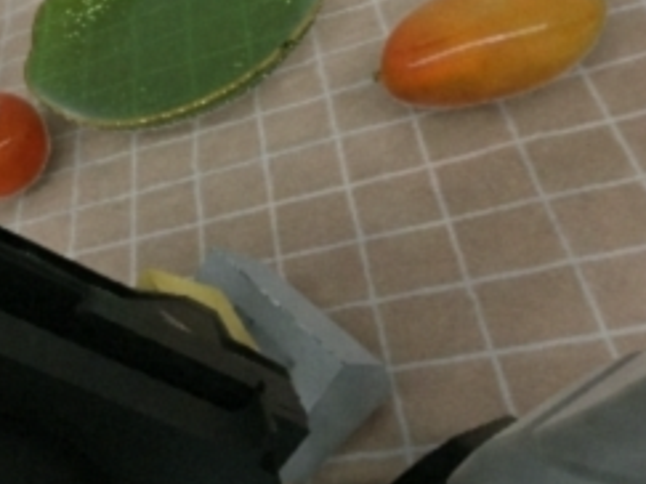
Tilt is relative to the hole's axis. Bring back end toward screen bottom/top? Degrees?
Toward screen bottom, 10°
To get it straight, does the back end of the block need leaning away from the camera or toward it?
Toward the camera
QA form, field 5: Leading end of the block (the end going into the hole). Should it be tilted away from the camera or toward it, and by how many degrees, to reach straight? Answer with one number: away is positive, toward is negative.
11°
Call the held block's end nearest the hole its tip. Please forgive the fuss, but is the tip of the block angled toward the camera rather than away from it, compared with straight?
Yes
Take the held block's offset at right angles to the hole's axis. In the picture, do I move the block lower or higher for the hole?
Move it lower in the picture.
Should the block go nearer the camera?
No
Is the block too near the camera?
Yes
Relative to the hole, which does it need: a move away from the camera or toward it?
away
